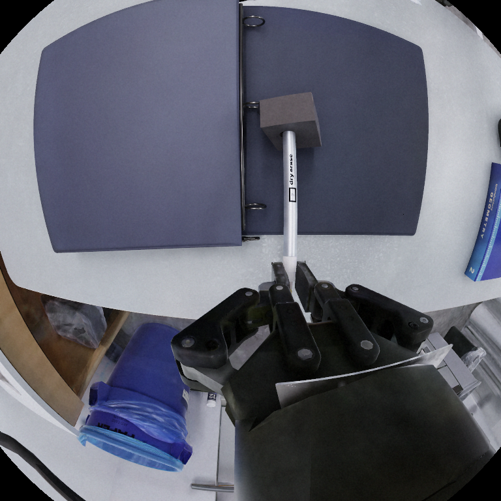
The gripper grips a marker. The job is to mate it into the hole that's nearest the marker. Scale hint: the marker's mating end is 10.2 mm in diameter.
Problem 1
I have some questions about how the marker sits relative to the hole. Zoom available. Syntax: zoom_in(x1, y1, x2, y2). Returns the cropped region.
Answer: zoom_in(220, 100, 320, 200)
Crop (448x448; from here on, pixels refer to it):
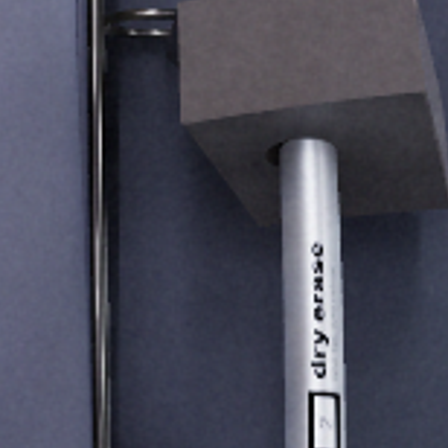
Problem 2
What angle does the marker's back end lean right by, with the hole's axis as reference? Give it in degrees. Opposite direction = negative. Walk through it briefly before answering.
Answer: Leading end at [307, 148]
50 mm back along its center line: [314, 407]
If it were straight, that would be at [319, 405]
The difference has a component of 5.3 px left
At about 5.82 px/mm, that's 5.3 / 5.82 = 0.9 mm
Its back end leans asin(0.9 / 50) = 1° that way, so its leading end points right
Answer: -1
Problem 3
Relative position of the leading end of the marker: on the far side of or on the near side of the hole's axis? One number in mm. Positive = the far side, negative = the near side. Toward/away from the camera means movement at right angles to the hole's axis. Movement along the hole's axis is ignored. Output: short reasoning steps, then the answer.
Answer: Leading end at [307, 148], hole at [298, 155]
Gap along the axis ≈ 0.8 mm
Pushed straight in, it lands at [307, 144]
Its miss has a component of 10.7 px to the near side
Scale that way ≈ 2.49 px/mm
Offset = 10.7 / 2.49 = 4.3 mm
Answer: -4.3
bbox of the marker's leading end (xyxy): [279, 135, 335, 160]
